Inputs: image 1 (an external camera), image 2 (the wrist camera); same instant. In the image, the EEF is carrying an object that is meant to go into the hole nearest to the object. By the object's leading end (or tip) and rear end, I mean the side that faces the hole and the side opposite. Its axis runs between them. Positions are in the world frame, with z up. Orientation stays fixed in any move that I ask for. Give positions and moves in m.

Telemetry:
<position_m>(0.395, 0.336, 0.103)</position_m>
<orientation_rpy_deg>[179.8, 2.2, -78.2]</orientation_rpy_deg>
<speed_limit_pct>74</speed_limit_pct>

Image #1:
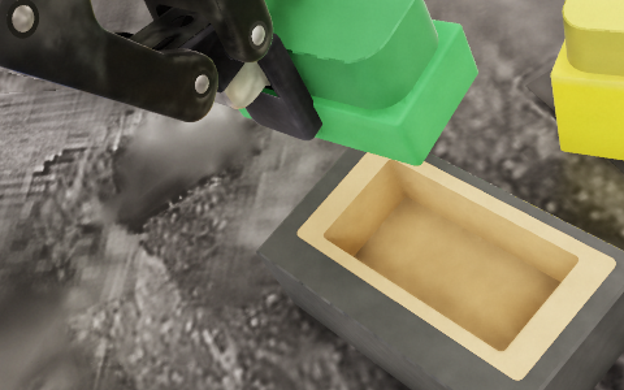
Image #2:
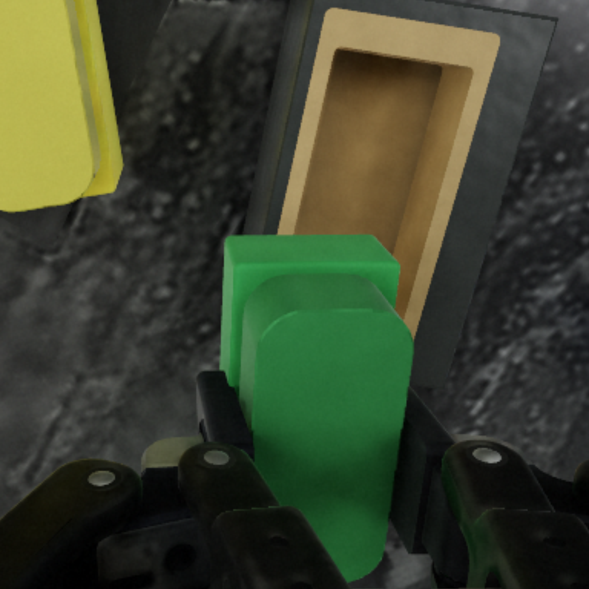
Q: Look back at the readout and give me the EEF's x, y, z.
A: (0.395, 0.336, 0.103)
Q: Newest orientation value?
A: [179.8, 2.2, -78.2]
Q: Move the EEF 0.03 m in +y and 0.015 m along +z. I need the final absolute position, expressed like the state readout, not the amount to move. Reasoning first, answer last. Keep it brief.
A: Now at (0.395, 0.336, 0.103)
Move by (0.000, 0.030, 0.015)
x: 0.395 + 0.000 = 0.395
y: 0.336 + 0.030 = 0.366
z: 0.103 + 0.015 = 0.118
Answer: (0.395, 0.366, 0.118)
